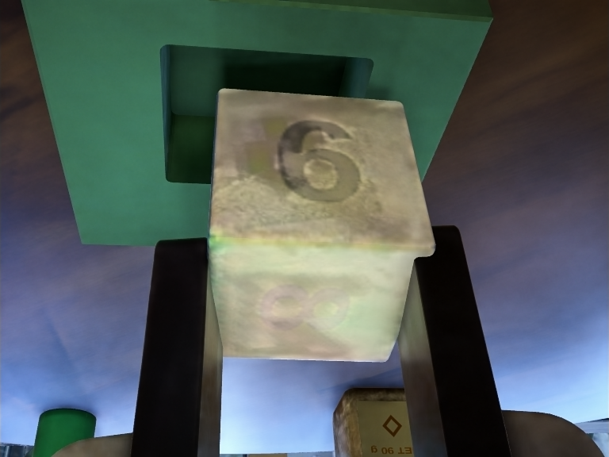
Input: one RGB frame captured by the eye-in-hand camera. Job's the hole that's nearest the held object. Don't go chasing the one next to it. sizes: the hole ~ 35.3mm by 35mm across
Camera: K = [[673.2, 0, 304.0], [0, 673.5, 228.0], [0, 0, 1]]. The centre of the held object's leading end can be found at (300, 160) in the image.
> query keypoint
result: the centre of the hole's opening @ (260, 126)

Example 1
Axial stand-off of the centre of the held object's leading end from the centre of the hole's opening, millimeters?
9 mm

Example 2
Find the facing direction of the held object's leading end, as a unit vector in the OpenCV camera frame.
[-0.04, -0.75, 0.66]

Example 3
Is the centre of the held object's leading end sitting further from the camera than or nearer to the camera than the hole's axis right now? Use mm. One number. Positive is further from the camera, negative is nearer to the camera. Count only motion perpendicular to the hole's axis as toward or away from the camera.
-1

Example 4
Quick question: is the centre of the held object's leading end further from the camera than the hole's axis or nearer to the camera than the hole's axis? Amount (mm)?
Nearer, 1 mm

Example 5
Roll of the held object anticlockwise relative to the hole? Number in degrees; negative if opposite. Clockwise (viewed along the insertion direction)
0

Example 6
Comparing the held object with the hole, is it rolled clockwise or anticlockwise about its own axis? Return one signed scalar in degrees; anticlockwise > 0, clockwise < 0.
0

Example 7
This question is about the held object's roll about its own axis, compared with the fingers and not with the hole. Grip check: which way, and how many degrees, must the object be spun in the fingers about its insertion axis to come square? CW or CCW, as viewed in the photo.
CCW 7°

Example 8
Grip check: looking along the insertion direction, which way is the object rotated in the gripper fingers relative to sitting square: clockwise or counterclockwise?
Clockwise

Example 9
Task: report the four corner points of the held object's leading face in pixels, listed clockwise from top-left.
(216, 84), (404, 98), (368, 222), (212, 214)

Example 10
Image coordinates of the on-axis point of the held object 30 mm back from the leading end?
(308, 302)

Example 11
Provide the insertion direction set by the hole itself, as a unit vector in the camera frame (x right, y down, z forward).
[-0.05, -0.82, 0.57]

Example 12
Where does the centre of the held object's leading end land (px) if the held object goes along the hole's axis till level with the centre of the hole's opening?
(298, 121)

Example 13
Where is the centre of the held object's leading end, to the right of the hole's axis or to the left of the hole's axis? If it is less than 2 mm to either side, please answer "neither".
Right

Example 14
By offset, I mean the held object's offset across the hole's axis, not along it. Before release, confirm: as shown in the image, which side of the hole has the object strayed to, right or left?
Right

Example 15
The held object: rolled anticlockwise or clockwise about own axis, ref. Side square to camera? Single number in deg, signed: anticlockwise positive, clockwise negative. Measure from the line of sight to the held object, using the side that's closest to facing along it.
-9

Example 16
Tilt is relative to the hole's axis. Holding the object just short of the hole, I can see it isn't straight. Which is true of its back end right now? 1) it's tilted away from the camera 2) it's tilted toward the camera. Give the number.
2

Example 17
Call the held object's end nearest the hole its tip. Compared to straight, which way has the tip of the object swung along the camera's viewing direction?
Away from the camera
